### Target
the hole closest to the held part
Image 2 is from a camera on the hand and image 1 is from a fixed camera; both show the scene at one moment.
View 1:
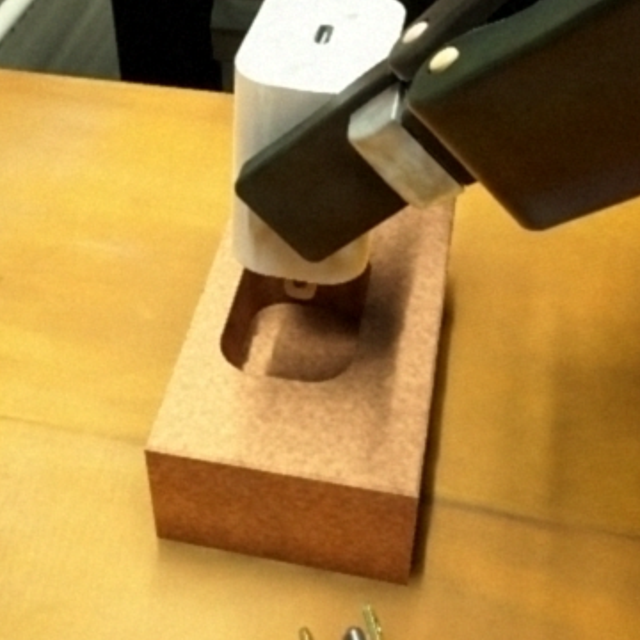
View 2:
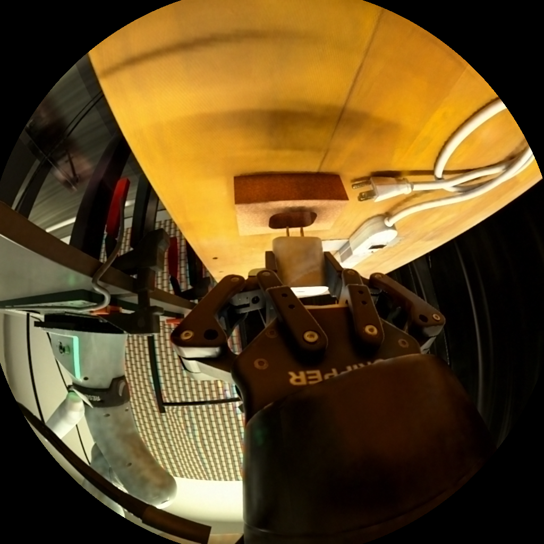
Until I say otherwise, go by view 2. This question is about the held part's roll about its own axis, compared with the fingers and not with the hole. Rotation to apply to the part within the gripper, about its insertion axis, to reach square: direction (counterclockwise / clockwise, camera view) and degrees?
counterclockwise, 2°
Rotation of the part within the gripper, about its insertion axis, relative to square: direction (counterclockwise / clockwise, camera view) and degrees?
clockwise, 2°
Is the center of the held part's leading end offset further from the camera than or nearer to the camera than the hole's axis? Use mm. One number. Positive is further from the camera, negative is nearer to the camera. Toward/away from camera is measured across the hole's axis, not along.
-2
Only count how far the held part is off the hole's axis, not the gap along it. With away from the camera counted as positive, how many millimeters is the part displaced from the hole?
-2 mm
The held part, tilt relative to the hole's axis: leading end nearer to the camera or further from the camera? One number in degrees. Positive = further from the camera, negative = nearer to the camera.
4
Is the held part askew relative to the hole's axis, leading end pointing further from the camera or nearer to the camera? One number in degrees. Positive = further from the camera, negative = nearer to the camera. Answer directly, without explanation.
4
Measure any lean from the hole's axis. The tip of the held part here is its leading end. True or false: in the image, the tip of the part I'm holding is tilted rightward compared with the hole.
True
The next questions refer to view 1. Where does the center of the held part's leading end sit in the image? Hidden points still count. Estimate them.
x=305, y=278
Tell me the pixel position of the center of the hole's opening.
x=297, y=303
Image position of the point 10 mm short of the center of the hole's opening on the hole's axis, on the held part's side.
x=297, y=270
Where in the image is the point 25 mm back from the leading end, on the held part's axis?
x=312, y=181
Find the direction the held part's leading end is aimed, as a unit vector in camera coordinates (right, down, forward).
[-0.01, 0.81, 0.58]
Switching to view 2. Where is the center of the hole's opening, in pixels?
x=292, y=220
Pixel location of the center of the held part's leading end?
x=294, y=227
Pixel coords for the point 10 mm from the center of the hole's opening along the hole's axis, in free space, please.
x=294, y=230
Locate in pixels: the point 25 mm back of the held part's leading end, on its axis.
x=297, y=253
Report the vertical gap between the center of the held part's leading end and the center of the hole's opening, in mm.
8 mm
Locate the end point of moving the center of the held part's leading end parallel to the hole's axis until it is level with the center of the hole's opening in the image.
x=292, y=220
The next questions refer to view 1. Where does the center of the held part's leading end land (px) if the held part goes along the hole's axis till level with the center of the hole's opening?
x=304, y=304
